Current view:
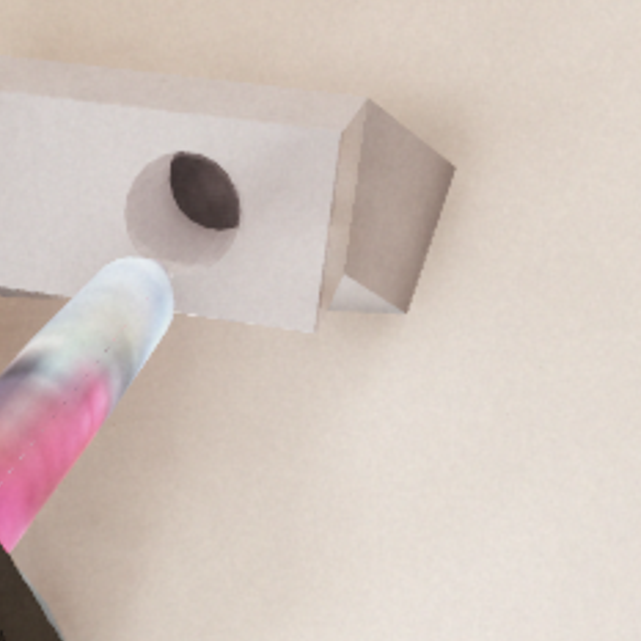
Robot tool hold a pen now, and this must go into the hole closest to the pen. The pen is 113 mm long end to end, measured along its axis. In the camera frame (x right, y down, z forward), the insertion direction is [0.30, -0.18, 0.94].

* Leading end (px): (153,276)
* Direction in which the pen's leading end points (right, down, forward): [0.36, -0.28, 0.89]
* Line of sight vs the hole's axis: 12°
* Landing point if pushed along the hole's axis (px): (158,270)
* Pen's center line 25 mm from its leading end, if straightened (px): (116,315)

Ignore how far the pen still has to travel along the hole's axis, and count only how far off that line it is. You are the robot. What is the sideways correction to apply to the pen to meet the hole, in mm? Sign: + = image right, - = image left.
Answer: +3 mm

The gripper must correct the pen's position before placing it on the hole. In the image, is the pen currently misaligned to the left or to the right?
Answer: To the left

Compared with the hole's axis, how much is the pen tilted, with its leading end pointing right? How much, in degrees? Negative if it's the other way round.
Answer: 3

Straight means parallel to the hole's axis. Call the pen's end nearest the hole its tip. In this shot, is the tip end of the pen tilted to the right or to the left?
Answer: It's tilted to the right.

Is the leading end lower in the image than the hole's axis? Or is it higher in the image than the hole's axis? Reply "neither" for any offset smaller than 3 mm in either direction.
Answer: Lower

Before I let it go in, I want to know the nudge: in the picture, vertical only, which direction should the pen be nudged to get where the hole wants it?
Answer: Up

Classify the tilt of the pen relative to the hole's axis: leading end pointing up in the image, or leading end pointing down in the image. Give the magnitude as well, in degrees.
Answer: 6° up
